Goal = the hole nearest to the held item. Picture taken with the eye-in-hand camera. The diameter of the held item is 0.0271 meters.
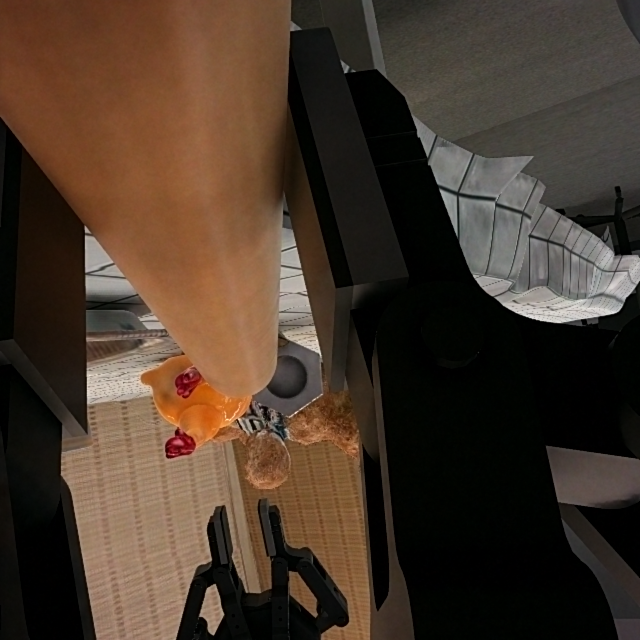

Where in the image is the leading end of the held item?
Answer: (238, 360)
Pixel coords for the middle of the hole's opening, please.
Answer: (285, 376)
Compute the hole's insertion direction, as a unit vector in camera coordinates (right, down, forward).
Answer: [0.02, 0.11, 0.99]
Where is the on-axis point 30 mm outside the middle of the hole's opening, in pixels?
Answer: (282, 375)
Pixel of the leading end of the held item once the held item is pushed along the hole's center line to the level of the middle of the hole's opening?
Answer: (286, 376)
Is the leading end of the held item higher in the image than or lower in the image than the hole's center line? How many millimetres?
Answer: higher, 0.2 mm
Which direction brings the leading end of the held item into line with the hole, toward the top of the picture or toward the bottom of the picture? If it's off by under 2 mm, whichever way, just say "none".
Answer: none
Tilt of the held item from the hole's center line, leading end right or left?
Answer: left
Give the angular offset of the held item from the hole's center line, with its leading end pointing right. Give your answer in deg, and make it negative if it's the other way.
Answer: -5
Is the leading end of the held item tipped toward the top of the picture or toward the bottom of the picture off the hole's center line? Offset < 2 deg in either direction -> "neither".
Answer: down
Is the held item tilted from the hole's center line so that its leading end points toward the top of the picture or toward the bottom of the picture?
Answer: down
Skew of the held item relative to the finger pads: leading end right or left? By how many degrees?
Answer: 0 deg
